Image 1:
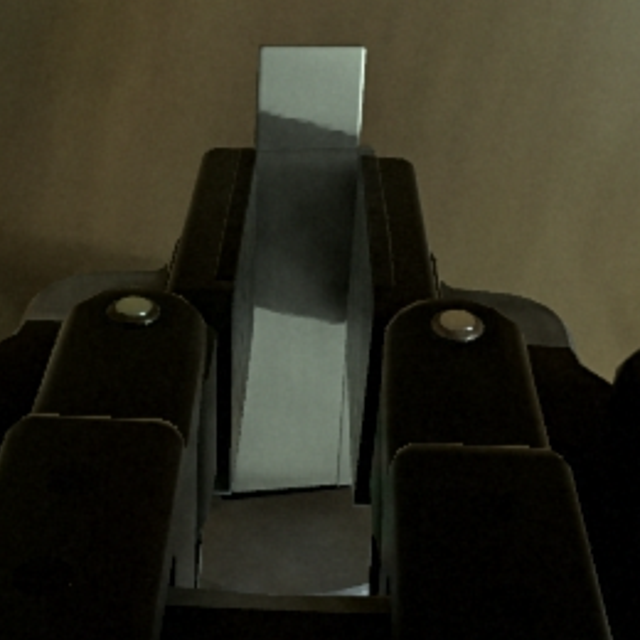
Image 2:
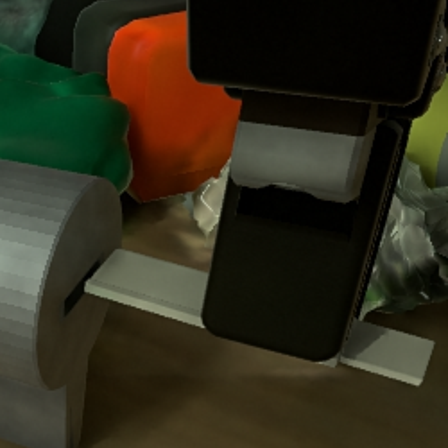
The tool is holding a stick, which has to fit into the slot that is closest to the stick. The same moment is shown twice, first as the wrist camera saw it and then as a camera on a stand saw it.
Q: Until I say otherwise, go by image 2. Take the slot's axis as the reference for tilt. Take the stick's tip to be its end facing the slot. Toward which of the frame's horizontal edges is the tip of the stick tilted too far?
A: Toward the top edge
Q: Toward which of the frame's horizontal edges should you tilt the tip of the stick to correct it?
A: Toward the bottom edge
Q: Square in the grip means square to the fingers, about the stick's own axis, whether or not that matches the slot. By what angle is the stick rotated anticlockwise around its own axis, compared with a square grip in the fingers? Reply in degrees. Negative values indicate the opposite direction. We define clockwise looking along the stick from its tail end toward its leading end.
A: 13
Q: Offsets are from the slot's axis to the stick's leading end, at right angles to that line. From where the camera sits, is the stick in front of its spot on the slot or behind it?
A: in front
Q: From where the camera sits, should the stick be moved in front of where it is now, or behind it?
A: behind
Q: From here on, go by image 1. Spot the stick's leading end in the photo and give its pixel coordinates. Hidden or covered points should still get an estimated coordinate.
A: (289, 484)
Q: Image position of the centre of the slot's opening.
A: (286, 484)
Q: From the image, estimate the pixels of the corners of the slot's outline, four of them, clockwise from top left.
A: (216, 481), (348, 467), (357, 486), (221, 502)
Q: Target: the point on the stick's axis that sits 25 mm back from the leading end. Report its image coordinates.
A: (299, 296)
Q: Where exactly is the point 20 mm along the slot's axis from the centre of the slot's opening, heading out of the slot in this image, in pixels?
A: (293, 344)
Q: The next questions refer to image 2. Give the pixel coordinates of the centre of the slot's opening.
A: (82, 286)
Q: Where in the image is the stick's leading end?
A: (100, 268)
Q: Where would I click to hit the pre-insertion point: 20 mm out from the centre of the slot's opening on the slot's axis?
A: (186, 312)
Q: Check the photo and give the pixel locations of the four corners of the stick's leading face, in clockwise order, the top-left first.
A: (117, 245), (116, 255), (83, 293), (84, 283)
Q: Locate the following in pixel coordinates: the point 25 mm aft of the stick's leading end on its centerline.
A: (235, 307)
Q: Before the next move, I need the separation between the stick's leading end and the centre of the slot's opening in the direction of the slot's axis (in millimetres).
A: 3.2
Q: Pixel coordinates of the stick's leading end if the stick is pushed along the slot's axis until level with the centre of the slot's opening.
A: (84, 265)
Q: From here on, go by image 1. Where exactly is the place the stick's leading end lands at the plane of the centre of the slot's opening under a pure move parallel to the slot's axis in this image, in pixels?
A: (288, 506)
